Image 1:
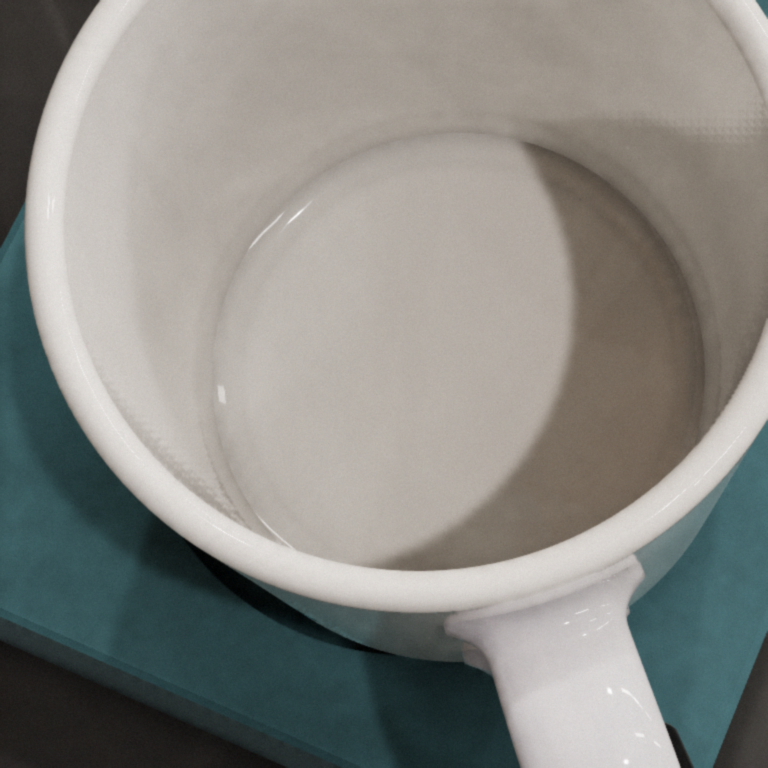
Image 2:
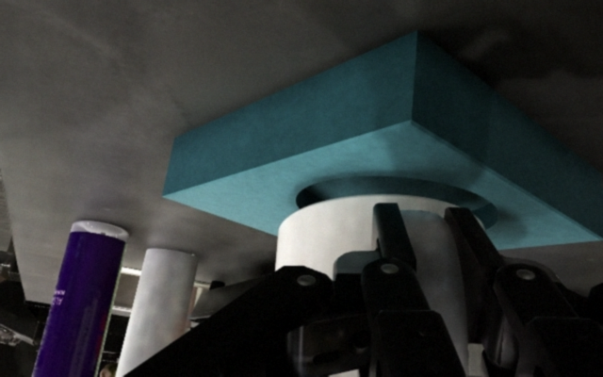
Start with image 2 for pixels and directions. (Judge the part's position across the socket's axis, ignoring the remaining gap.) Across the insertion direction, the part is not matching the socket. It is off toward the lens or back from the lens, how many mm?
Toward the lens, 7 mm.
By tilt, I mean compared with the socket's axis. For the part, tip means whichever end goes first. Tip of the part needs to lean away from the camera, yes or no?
No
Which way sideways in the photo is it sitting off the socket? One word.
left
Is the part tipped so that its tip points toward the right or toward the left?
Its tip points toward the left.
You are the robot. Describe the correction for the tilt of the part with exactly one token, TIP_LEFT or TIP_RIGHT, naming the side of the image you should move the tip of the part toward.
TIP_RIGHT
